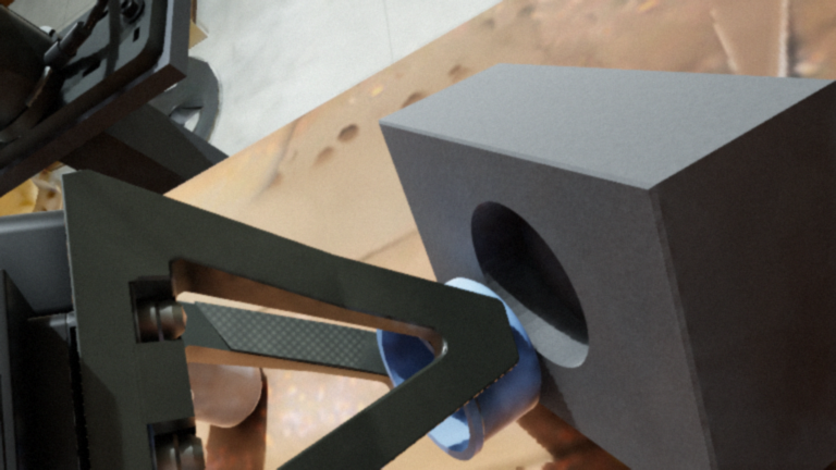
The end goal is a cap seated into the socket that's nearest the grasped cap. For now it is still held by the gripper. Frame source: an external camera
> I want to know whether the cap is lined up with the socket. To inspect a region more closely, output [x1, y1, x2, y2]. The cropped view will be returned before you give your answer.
[340, 90, 720, 470]
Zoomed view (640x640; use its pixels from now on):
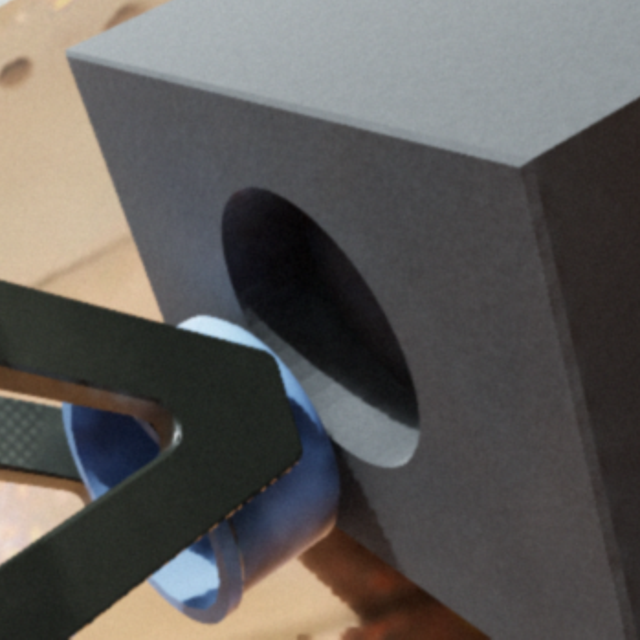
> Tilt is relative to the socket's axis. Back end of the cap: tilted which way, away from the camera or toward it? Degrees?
Toward the camera, 7°
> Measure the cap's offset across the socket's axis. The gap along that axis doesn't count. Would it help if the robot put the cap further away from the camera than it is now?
No
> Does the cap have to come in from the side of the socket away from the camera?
Yes
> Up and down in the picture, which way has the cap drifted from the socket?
Down
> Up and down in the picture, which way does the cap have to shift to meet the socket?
Up
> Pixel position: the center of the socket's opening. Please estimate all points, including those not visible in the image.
(312, 328)
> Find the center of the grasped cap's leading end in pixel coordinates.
(263, 421)
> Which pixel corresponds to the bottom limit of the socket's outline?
(398, 466)
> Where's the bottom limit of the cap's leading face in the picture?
(328, 527)
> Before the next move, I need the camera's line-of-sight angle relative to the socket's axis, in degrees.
67
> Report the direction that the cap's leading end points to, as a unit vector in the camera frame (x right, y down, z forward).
[0.80, -0.42, 0.42]
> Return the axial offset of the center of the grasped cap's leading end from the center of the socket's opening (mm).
2.4
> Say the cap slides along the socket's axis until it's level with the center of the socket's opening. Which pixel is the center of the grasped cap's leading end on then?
(277, 412)
